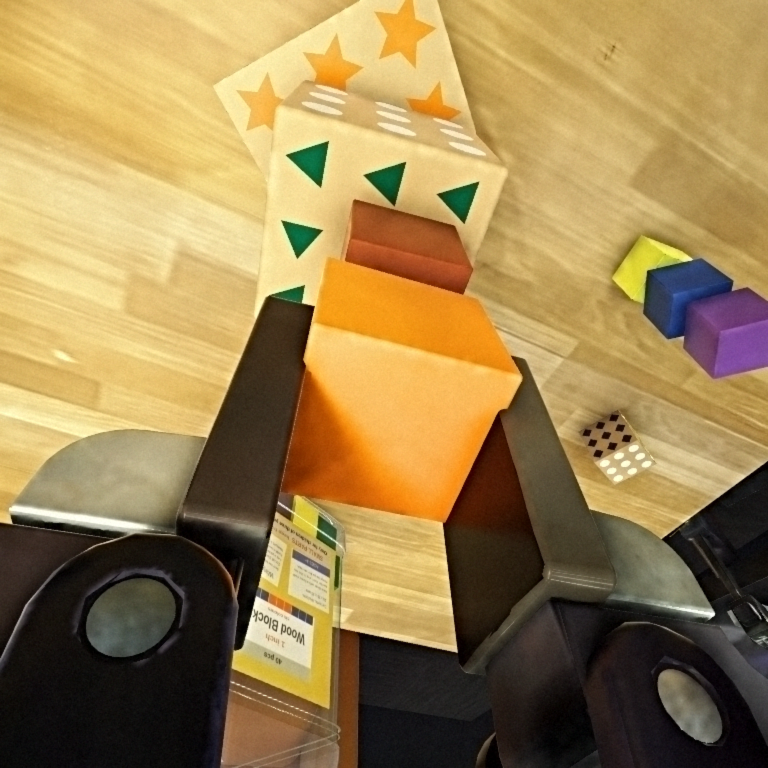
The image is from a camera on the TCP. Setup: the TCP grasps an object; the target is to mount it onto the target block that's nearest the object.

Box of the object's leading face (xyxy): [293, 255, 479, 421]
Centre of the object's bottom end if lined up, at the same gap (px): (402, 366)
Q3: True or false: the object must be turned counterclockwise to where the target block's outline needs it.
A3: True
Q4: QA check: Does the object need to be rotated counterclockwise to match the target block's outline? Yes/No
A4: Yes
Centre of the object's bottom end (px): (382, 346)
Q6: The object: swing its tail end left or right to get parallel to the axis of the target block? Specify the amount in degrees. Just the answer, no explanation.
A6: Left, 1 deg
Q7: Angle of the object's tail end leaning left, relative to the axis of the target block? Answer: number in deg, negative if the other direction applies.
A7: -1
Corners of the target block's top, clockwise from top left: (349, 237), (475, 268), (435, 366), (325, 343)
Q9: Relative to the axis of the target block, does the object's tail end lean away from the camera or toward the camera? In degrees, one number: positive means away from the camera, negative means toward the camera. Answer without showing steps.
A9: -6
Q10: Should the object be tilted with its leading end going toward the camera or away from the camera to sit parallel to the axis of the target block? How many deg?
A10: Toward, 6 deg
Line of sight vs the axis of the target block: 28 deg
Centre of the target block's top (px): (396, 307)
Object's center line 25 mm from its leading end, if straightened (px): (387, 452)
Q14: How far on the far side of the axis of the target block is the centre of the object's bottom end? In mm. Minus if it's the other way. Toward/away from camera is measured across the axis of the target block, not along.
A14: -4.3
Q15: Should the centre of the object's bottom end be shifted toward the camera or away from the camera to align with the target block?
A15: Away
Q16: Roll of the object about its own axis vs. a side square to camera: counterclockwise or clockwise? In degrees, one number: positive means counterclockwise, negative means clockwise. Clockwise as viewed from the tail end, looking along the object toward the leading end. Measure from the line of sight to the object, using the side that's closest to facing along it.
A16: -21
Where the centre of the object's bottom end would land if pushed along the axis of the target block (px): (379, 290)
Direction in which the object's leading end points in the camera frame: [-0.04, -0.52, 0.85]
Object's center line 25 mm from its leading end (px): (389, 436)
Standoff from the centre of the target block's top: 21.4 mm
